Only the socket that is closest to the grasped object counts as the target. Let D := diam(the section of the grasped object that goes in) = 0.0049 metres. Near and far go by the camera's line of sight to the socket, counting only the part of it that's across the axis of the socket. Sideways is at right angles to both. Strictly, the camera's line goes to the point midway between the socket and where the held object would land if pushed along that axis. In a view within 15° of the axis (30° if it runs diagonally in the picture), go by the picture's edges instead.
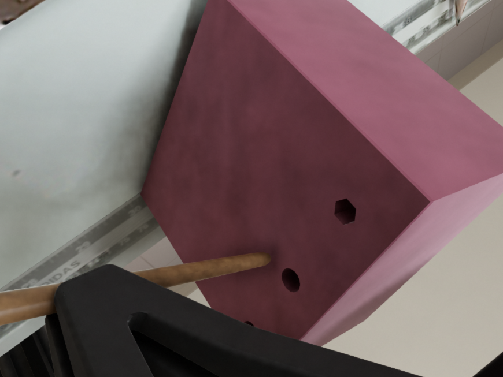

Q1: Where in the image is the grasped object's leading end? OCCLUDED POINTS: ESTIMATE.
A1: [267, 257]
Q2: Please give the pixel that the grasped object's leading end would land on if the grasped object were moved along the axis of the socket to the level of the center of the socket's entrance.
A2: [272, 256]
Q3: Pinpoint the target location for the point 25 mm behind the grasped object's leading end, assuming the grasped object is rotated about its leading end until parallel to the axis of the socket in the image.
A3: [197, 285]
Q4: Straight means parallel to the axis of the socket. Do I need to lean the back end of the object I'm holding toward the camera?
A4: No.
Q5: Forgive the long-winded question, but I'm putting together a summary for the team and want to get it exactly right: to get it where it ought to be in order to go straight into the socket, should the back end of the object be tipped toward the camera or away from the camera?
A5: Away
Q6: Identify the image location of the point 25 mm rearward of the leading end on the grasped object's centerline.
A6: [199, 270]
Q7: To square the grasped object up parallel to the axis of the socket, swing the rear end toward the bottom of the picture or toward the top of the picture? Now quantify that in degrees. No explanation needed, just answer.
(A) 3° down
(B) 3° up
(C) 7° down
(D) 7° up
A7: C
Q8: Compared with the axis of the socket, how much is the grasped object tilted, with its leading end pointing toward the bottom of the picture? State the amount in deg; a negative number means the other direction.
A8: 7
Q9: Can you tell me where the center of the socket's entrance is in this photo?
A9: [290, 280]
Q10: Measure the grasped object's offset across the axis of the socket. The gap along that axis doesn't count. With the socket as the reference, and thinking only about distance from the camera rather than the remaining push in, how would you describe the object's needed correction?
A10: Closer to the camera
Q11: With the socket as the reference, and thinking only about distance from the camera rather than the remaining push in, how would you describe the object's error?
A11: Further from the camera than the target
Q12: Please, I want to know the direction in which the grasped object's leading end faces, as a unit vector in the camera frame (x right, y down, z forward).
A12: [0.76, -0.02, 0.65]
